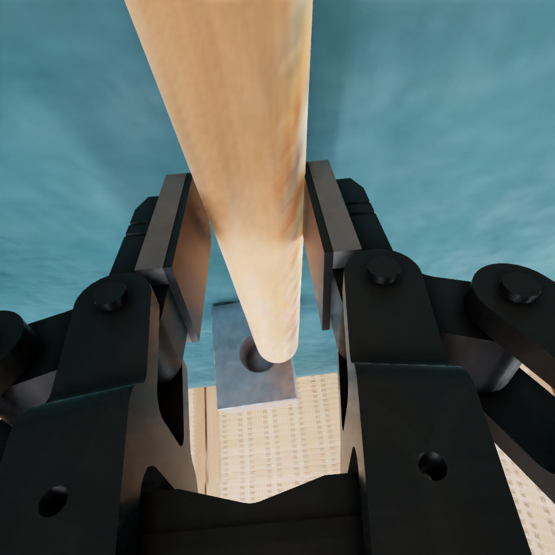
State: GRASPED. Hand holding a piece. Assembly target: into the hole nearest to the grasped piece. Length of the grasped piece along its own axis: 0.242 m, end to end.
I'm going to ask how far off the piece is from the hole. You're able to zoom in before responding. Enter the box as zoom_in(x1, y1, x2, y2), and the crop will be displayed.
zoom_in(210, 260, 370, 420)
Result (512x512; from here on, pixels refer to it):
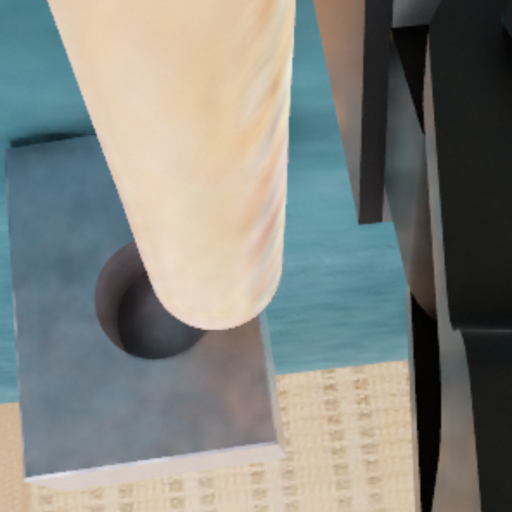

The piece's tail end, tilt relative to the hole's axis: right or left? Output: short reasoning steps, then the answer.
Leading end at (215, 264)
50 mm back along its center line: (202, 184)
If it were straight, that would be at (182, 193)
The difference has a component of 19.9 px right
At about 6.3 px/mm, that's 19.9 / 6.3 = 3.2 mm
Its tail end leans asin(3.2 / 50) = 4° that way, so its leading end points left
Answer: Right

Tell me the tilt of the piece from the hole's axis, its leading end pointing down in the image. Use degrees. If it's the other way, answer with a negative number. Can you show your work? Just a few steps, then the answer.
Leading end at (215, 264)
50 mm back along its center line: (202, 184)
If it were straight, that would be at (182, 193)
The difference has a component of 8.2 px up in the image
At about 6.15 px/mm, that's 8.2 / 6.15 = 1.3 mm
Its tail end leans asin(1.3 / 50) = 1° that way, so its leading end points down in the image
Answer: 1

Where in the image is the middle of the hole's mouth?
(156, 295)

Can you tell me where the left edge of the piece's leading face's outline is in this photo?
(149, 265)

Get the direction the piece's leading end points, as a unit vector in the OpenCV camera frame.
[0.04, 0.41, 0.91]

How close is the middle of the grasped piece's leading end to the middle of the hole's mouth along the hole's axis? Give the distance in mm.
Hard to tell when looking along the axis: about 17 to 44 mm. A look from the side would help.

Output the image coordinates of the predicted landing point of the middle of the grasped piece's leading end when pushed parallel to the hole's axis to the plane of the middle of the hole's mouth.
(230, 295)
